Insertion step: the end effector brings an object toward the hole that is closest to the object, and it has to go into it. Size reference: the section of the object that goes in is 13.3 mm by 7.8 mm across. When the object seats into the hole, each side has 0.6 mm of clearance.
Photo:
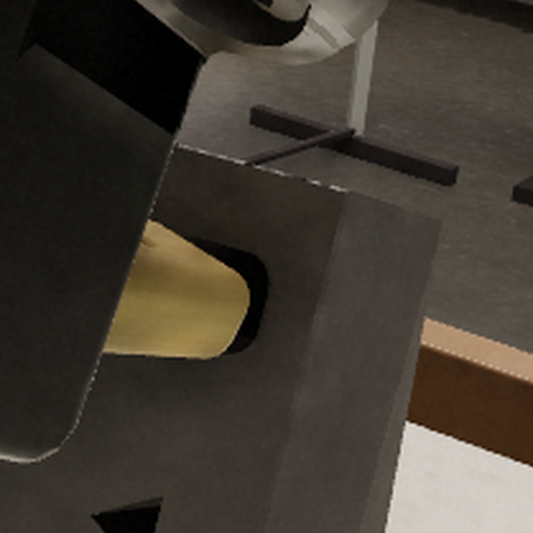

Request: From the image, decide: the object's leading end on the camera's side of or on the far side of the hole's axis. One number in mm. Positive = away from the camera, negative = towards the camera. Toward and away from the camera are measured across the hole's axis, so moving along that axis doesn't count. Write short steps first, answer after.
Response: Leading end at (189, 291), hole at (190, 289)
Gap along the axis ≈ 4.7 mm
Pushed straight in, it lands at (215, 294)
Its miss has a component of 25.4 px towards the camera
Scale that way ≈ 10.29 px/mm
Offset = 25.4 / 10.29 = 2.5 mm
=> -2.5

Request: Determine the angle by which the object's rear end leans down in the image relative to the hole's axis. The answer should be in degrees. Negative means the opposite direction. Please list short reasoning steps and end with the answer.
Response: Leading end at (189, 291)
10 mm back along its center line: (128, 281)
If it were straight, that would be at (128, 282)
The difference has a component of 0.9 px up in the image
At about 12.94 px/mm, that's 0.9 / 12.94 = 0.1 mm
Its rear end leans asin(0.1 / 10) = 1° that way, so its leading end points down in the image
=> -1

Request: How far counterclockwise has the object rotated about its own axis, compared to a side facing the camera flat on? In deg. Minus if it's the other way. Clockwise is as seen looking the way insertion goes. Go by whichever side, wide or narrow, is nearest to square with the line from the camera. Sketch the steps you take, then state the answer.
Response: Across its leading end, its midline runs from (170, 329) to (209, 252)
Square to the camera, that would run from (184, 334) to (195, 247)
So it's rolled about 22° clockwise
=> -22

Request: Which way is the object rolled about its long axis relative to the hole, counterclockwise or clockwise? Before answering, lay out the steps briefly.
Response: Across its leading end, its midline runs from (170, 329) to (209, 252)
Matched to the hole, that would run from (179, 333) to (200, 248)
So it's rolled about 14° clockwise
=> Clockwise

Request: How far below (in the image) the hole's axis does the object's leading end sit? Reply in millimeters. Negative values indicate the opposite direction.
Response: +0.2
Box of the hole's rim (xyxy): [115, 226, 269, 352]
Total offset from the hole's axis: 2.5 mm
